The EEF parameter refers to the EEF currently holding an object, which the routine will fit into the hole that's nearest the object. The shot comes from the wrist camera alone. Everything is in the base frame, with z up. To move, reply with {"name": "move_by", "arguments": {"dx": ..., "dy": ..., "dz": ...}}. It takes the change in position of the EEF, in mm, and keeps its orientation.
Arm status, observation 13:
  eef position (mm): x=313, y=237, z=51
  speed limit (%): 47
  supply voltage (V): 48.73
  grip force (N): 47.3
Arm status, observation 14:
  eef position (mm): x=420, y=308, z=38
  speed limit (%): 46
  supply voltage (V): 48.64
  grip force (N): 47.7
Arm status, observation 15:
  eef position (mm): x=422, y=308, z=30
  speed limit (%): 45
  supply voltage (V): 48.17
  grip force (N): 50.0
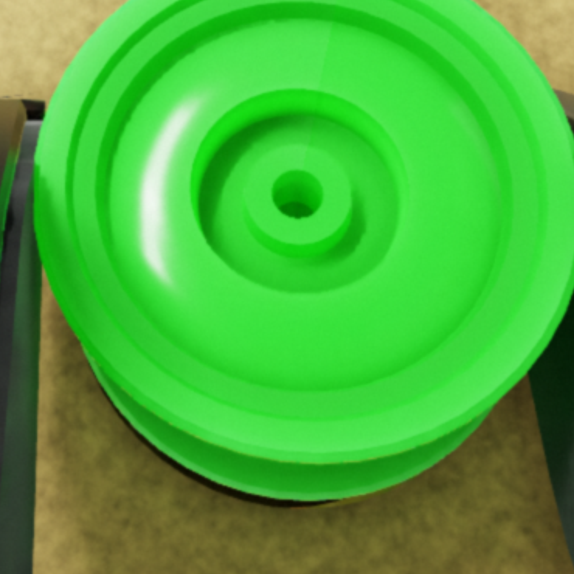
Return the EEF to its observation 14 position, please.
{"name": "move_by", "arguments": {"dx": -2, "dy": 0, "dz": 8}}
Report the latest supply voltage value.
48.17 V
